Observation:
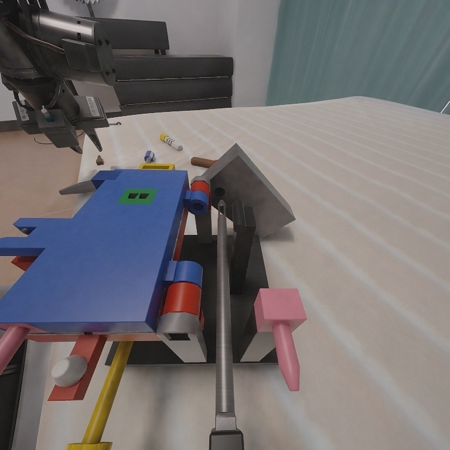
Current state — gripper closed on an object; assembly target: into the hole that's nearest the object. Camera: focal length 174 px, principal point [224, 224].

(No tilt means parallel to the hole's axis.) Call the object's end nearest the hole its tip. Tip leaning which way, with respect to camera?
Away from the camera.
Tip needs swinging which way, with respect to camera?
Toward the camera.
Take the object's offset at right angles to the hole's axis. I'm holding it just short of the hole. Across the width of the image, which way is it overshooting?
To the right.
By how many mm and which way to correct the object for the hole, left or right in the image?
2 mm left
